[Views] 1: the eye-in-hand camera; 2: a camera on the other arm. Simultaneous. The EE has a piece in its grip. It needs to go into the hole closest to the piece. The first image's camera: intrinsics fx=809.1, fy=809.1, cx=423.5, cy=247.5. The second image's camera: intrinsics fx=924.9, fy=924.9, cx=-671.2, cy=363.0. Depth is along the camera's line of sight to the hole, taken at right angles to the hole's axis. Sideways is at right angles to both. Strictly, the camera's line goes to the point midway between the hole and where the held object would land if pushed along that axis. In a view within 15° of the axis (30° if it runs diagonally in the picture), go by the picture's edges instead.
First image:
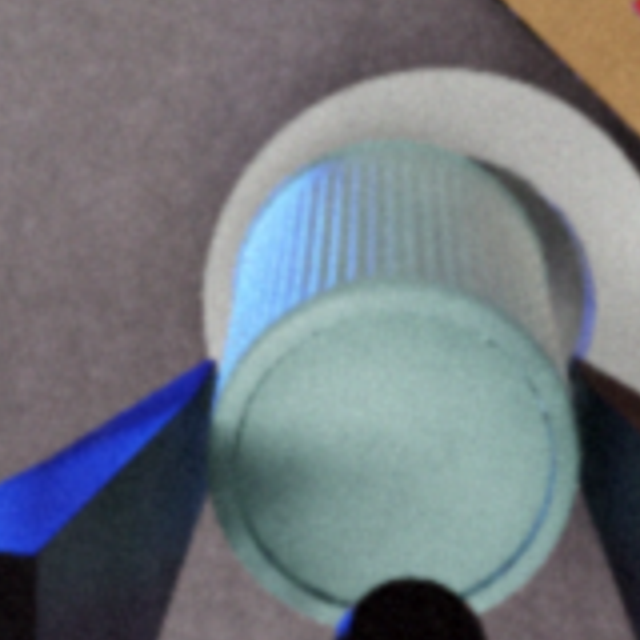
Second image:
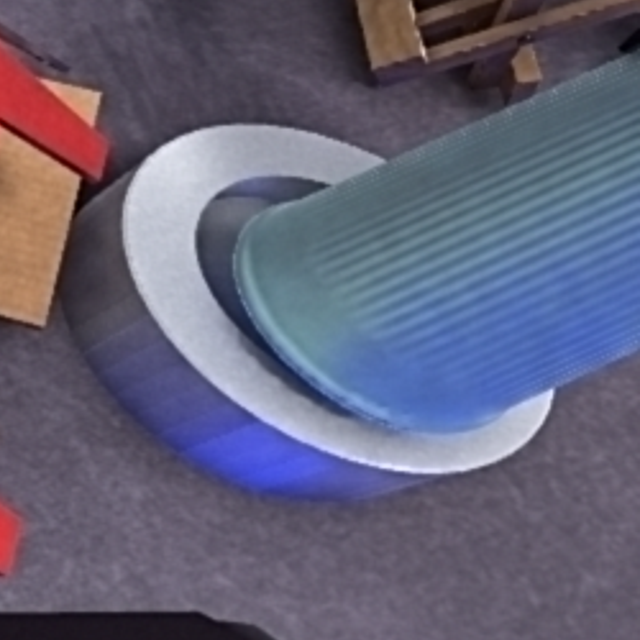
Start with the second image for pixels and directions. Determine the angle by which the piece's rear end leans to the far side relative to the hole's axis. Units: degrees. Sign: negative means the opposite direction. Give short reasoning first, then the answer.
If it were straight, the piece would be seen about 55° from end-on
It's seen about 58° from end-on
Its rear end leans 58 - 55 = 3° to the far side, so its leading end points to the near side
Final answer: 3
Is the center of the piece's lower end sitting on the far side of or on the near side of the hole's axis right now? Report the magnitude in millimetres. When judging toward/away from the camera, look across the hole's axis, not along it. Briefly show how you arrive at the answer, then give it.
Leading end at [366, 313], hole at [332, 282]
Gap along the axis ≈ 5.2 mm
Pushed straight in, it lands at [349, 321]
Its miss has a component of 17.0 px to the near side
Scale that way ≈ 2.41 px/mm
Offset = 17.0 / 2.41 = 7.1 mm
Final answer: 7.1 mm to the near side
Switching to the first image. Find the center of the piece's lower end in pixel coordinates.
[392, 296]
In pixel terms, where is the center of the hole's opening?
[442, 309]
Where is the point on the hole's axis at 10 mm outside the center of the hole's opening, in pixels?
[444, 317]
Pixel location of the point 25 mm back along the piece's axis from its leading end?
[392, 320]
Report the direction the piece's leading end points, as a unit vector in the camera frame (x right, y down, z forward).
[-0.04, -0.18, 0.98]
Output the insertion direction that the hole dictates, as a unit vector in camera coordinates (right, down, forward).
[-0.04, -0.11, 0.99]
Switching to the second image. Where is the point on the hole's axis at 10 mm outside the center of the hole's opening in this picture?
[363, 266]
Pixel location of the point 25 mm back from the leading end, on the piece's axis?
[456, 273]
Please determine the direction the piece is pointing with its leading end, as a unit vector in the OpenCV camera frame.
[-0.07, 0.44, 0.90]
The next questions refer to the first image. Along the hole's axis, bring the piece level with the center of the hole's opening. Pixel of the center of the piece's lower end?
[392, 293]
